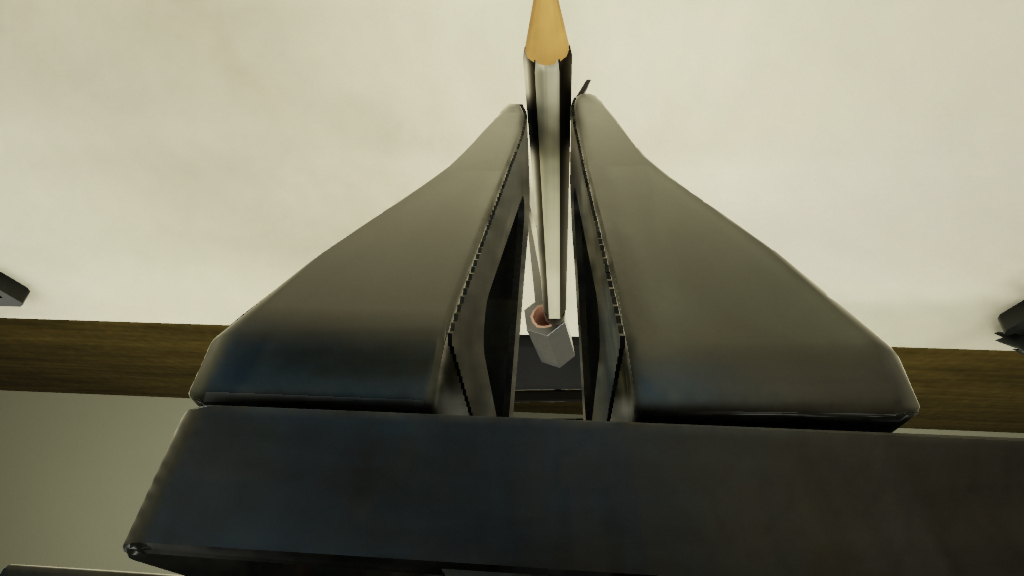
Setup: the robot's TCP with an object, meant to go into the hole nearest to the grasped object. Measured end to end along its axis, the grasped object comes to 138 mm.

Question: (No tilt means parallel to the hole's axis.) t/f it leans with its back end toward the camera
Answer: true
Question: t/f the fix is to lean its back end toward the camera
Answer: false
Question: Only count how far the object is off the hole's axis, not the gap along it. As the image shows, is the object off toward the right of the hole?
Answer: Yes
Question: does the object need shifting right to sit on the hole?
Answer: no
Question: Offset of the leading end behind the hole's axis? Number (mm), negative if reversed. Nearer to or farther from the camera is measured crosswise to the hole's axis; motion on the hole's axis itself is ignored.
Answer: -2.9
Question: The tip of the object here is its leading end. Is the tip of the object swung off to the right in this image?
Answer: No.
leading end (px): (554, 316)
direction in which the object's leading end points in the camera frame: [0.08, 0.40, 0.91]
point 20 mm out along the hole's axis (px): (534, 289)
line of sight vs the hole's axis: 28 degrees
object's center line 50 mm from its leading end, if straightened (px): (529, 239)
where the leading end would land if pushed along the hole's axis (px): (555, 319)
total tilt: 10 degrees
